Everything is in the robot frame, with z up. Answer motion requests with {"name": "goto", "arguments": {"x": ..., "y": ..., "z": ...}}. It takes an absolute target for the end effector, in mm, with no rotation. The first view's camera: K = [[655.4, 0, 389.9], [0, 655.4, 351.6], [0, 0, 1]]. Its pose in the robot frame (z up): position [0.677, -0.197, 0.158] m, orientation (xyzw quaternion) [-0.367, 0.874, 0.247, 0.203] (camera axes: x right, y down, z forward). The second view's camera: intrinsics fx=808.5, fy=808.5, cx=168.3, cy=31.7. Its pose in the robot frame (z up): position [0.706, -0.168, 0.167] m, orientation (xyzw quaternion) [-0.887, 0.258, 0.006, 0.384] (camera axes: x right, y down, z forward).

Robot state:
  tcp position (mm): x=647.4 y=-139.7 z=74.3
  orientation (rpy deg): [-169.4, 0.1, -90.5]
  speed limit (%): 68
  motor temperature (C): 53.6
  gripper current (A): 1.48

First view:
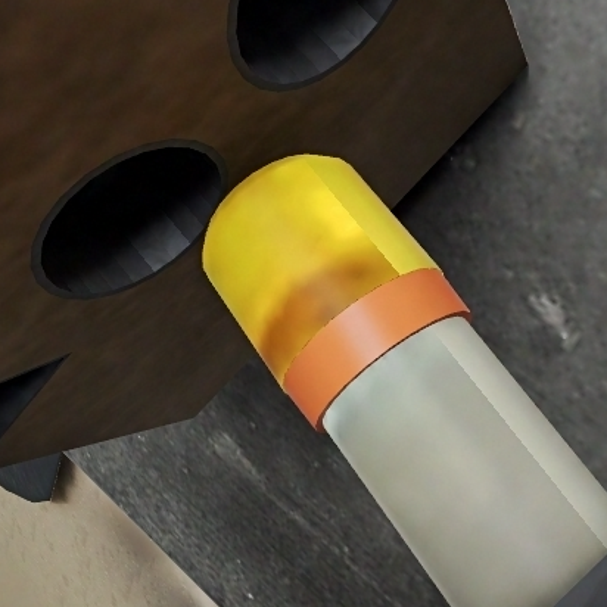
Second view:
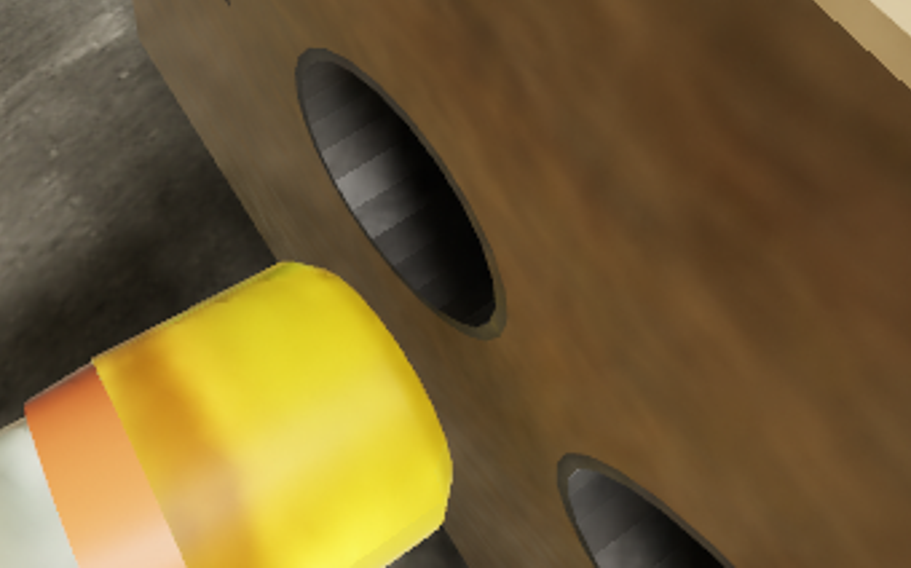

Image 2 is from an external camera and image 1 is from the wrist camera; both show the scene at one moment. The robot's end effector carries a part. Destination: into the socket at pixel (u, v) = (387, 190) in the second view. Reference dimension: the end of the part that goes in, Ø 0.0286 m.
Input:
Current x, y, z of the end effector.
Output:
x=647.4 y=-139.7 z=74.3

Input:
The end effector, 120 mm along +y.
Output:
{"name": "goto", "arguments": {"x": 647.4, "y": -19.7, "z": 74.3}}
